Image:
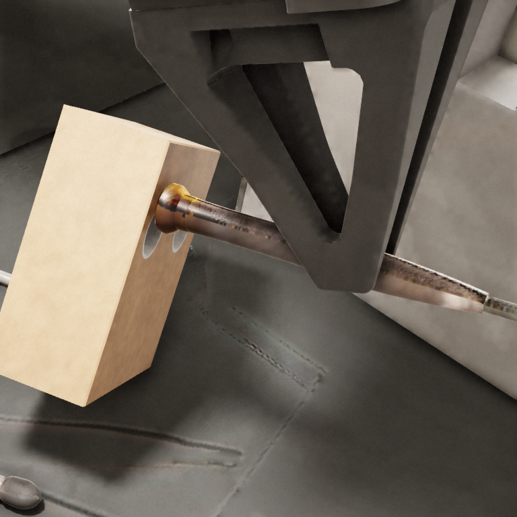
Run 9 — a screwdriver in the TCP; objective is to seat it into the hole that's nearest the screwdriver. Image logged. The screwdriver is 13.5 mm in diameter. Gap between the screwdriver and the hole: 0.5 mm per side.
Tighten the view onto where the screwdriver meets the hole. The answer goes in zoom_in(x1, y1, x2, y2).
zoom_in(60, 50, 300, 290)
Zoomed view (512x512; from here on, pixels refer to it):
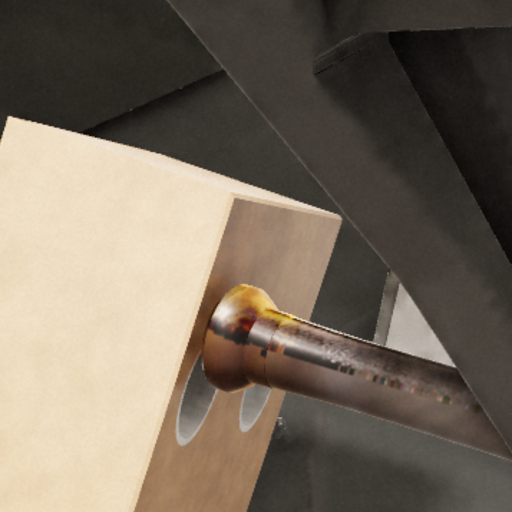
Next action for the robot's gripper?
Tilt the screwdriver's tail end 2 degrees down in the image and 13 degrees farther from the camera, pivoting on its leading end. Shift the screwdriver 7.1 mm down in the image and 5.0 mm farther from the camera. Then guide it straight in.
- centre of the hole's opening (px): (202, 386)
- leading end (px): (222, 334)
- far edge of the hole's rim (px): (216, 390)
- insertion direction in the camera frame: [-0.93, -0.33, 0.15]
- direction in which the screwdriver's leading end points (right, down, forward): [-0.89, -0.28, 0.36]
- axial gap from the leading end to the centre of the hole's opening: 1.5 mm
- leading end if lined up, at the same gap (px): (213, 389)
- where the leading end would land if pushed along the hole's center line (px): (211, 330)
